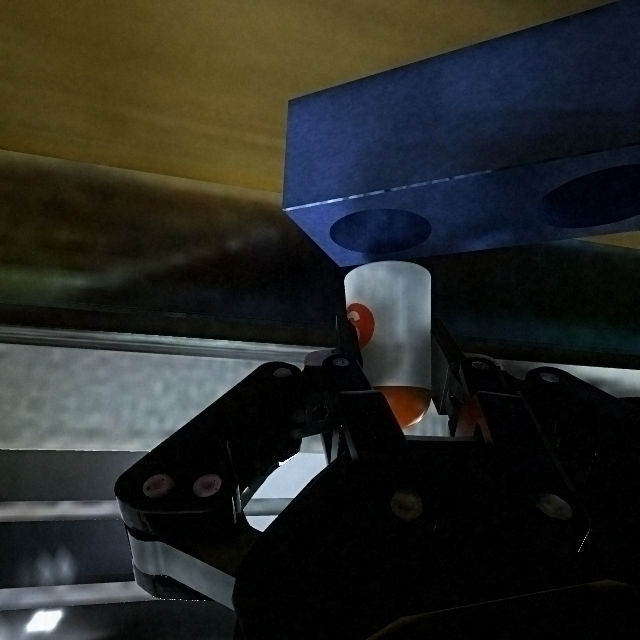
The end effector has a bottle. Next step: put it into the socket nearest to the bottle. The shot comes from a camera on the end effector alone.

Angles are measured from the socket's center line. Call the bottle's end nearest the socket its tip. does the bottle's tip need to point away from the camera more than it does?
no
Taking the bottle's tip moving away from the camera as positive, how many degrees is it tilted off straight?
4°
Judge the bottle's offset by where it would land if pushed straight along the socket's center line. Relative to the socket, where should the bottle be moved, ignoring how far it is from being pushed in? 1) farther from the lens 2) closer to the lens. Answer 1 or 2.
2
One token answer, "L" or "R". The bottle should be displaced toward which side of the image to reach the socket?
L
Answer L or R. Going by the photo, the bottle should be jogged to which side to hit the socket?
L
